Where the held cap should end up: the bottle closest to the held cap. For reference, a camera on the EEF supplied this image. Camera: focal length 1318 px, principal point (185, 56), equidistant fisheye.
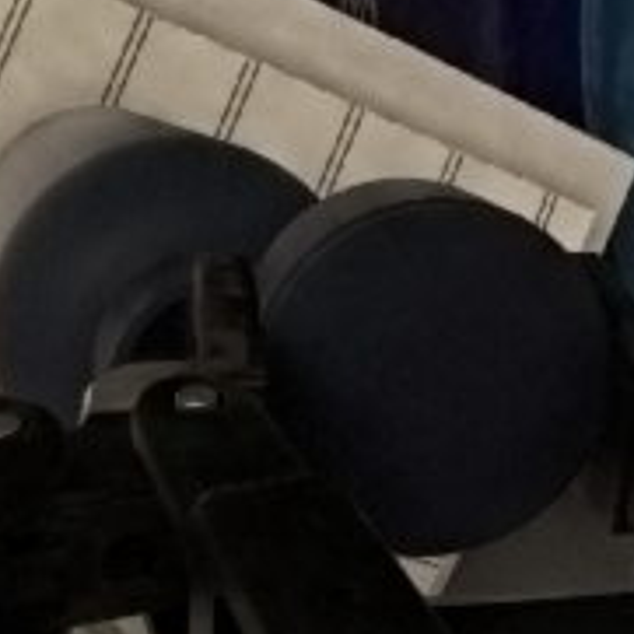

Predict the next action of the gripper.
Swing the held cap's rear end 9.7° right, pivoting on its leading end. Move the held cap 18 mm left and 14 mm down in the image. Then guide it straight on.
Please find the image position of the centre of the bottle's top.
(227, 390)
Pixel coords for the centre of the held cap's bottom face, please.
(398, 335)
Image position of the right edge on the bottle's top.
(343, 384)
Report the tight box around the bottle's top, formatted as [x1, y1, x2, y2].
[108, 273, 342, 504]
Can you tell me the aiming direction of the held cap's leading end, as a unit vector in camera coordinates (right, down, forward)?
[0.01, 0.01, 1.00]
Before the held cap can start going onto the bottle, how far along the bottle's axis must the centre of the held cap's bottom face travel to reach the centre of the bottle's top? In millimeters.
27 mm
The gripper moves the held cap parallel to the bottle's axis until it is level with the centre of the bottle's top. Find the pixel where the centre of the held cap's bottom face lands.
(341, 298)
